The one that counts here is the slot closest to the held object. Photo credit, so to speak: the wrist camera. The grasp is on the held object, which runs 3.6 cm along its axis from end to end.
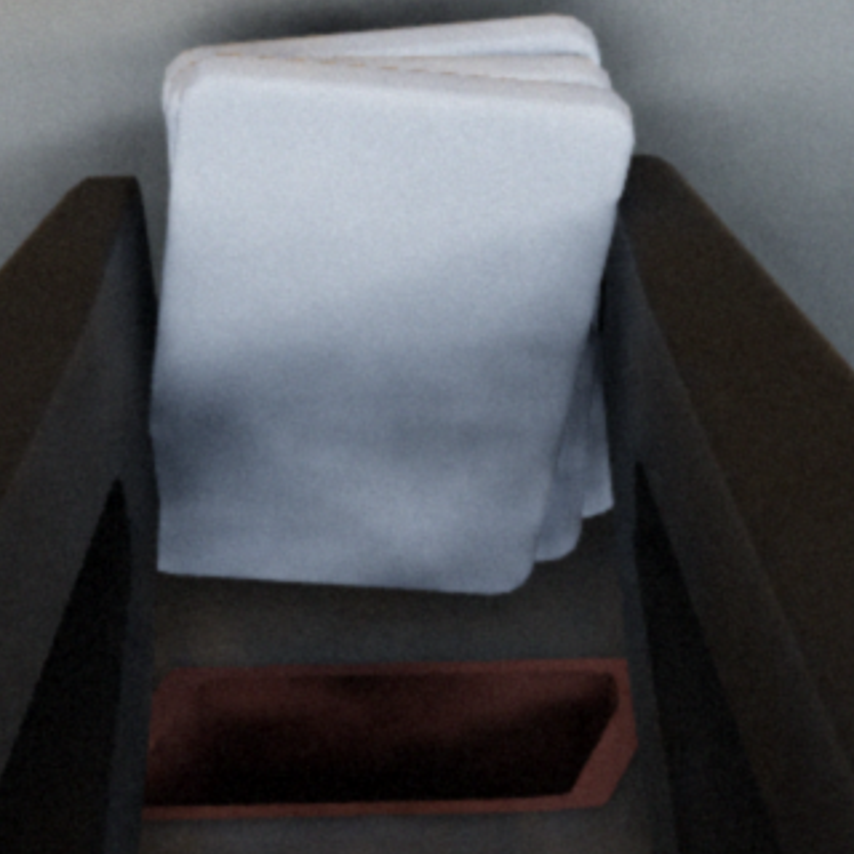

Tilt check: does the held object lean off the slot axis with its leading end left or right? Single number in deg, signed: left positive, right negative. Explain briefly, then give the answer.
Leading end at [386, 558]
30 mm back along its center line: [390, 130]
If it were straight, that would be at [388, 177]
The difference has a component of 2.3 px right
At about 21.38 px/mm, that's 2.3 / 21.38 = 0.1 mm
Its back end leans asin(0.1 / 30) = 0° that way
=> 0
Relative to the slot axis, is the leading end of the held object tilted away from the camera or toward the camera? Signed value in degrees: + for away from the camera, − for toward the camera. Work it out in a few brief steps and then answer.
If it were straight, the held object would be seen about 34° from end-on
It's seen about 40° from end-on
Its back end leans 40 - 34 = 6° away from the camera, so its leading end points toward the camera
=> -6
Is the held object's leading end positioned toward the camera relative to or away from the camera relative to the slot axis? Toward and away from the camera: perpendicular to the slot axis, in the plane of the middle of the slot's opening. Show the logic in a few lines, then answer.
Leading end at [386, 558], slot at [380, 736]
Gap along the axis ≈ 7.9 mm
Pushed straight in, it lands at [386, 639]
Its miss has a component of 96.8 px away from the camera
Scale that way ≈ 16.49 px/mm
Offset = 96.8 / 16.49 = 5.9 mm
=> away
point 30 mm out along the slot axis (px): [381, 390]
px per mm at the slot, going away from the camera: 17.2
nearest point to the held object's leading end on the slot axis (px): [380, 656]
